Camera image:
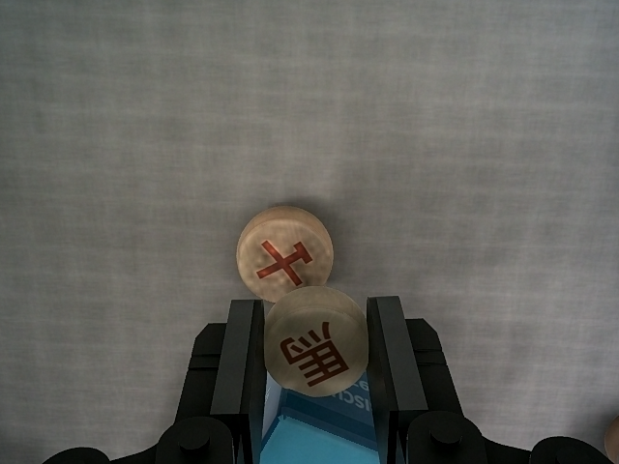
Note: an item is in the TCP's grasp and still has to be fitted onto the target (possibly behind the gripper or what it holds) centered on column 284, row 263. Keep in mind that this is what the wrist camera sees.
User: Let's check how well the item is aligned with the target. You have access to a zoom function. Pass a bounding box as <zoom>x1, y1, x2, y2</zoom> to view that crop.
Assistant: <zoom>180, 140, 440, 400</zoom>
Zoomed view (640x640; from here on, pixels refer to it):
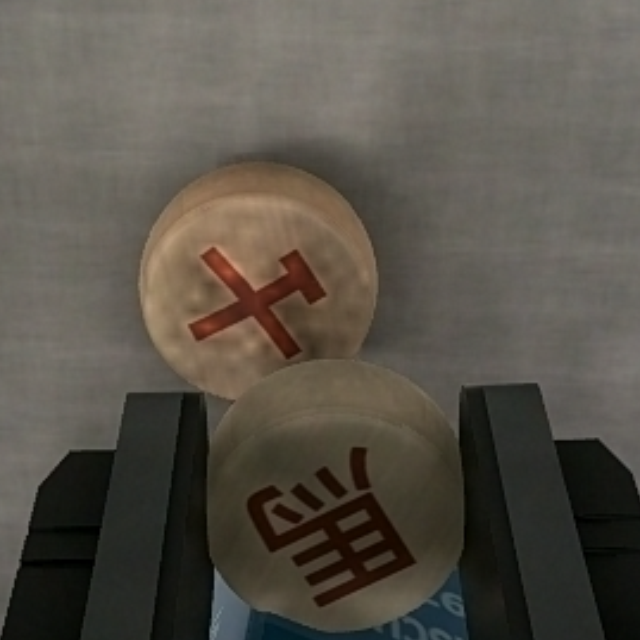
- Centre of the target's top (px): (257, 304)
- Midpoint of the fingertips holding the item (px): (336, 515)
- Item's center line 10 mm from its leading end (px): (335, 524)
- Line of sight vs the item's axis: 32.0°
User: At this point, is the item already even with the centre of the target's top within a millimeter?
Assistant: No
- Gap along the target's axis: 1.58 cm
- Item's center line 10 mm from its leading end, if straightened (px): (335, 524)
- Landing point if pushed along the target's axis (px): (331, 387)
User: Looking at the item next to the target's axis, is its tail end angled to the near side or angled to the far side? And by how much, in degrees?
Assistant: Far side, 0.2°
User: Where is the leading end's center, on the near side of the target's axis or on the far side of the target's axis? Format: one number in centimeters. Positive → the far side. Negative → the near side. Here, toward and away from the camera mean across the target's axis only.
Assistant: 0.96
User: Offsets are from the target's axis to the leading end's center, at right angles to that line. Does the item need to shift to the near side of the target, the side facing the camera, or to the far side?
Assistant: near
